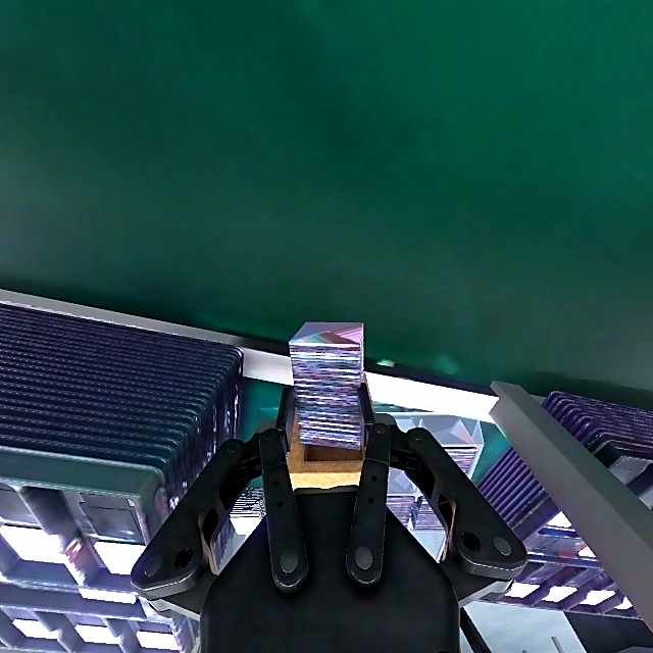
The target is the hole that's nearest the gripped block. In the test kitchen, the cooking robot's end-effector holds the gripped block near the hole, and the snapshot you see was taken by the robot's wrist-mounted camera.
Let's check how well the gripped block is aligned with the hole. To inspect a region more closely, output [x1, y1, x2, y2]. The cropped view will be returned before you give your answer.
[230, 300, 470, 540]
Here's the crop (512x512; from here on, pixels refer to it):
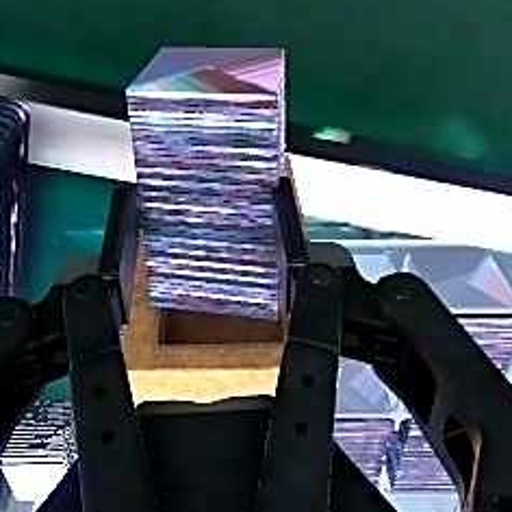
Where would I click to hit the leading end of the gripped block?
(222, 269)
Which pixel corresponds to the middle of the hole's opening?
(222, 290)
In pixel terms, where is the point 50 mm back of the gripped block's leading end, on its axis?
(216, 162)
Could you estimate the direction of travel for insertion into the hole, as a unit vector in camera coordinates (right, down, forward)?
[0.03, 0.90, 0.44]
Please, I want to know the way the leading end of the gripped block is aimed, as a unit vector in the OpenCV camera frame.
[0.05, 0.94, 0.33]
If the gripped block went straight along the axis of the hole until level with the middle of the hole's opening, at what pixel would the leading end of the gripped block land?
(222, 281)
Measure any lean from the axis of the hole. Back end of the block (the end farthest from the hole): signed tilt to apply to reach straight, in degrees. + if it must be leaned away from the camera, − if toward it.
-7°
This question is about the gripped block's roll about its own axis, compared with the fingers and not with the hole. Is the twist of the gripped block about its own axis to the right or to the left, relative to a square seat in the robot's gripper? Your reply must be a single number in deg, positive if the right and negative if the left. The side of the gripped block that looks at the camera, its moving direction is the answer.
-12
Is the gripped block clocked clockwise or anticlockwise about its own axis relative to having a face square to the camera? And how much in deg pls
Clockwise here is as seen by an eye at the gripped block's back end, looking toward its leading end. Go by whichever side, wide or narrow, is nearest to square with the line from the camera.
clockwise, 12 degrees
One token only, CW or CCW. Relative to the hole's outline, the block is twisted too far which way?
CW
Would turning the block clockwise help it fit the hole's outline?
No.
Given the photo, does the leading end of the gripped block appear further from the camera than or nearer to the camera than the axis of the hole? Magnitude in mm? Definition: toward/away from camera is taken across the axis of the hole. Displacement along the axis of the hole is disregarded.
further, 4.6 mm
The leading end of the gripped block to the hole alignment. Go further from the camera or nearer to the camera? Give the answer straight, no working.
nearer
